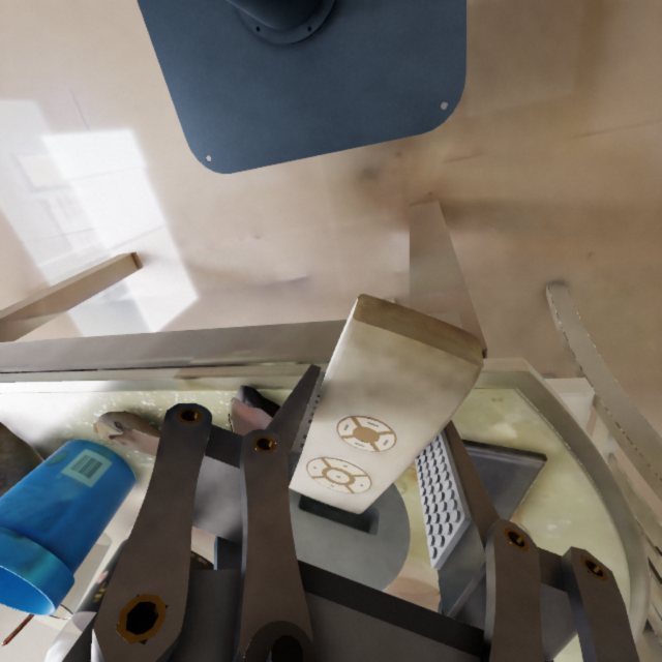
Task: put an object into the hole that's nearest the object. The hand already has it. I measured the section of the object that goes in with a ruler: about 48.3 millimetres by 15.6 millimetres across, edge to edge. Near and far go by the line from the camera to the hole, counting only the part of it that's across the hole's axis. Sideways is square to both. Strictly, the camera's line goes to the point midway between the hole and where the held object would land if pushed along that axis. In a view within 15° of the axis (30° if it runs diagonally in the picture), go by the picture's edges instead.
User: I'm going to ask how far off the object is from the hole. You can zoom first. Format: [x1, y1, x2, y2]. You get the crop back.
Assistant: [120, 200, 500, 580]
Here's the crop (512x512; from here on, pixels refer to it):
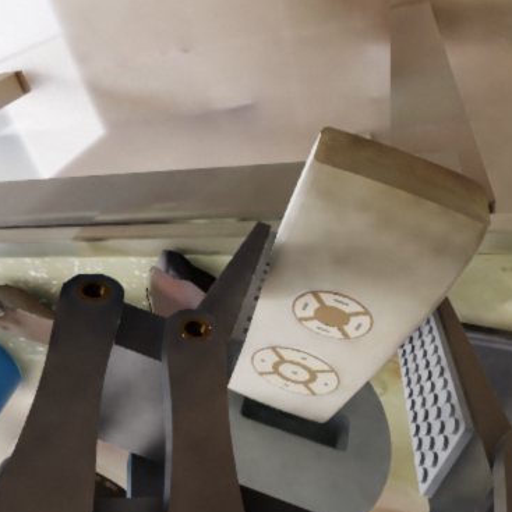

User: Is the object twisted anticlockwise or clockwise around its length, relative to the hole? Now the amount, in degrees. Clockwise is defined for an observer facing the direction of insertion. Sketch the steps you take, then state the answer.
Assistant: Across its leading end, its midline runs from [235, 377] to [314, 407]
Matched to the hole, that would run from [235, 377] to [314, 406]
So it's rolled about 1° clockwise
Answer: Clockwise, 1°

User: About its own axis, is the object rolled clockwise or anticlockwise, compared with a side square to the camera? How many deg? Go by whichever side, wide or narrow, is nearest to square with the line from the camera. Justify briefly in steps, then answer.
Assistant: Across its leading end, its midline runs from [235, 377] to [314, 407]
Square to the camera, that would run from [240, 367] to [310, 417]
So it's rolled about 16° anticlockwise
Answer: Anticlockwise, 16°

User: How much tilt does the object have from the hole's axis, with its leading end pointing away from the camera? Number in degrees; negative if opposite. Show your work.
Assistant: Leading end at [275, 392]
50 mm back along its center line: [308, 336]
If it were straight, that would be at [307, 321]
The difference has a component of 11.6 px nearer to the camera
At about 2.13 px/mm, that's 11.6 / 2.13 = 5.4 mm
Its rear end leans asin(5.4 / 50) = 6° that way, so its leading end points further from the camera
Answer: 6

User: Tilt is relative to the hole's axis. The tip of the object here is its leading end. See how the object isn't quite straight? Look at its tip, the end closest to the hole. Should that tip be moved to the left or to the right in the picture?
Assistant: Right

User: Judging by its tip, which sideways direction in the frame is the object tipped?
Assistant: Left

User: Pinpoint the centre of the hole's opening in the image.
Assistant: [296, 416]

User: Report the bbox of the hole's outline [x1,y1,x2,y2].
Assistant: [239, 381, 350, 453]

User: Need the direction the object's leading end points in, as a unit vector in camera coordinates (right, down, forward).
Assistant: [-0.26, 0.71, 0.65]

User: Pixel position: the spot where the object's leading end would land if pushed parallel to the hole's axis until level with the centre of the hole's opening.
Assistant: [269, 403]
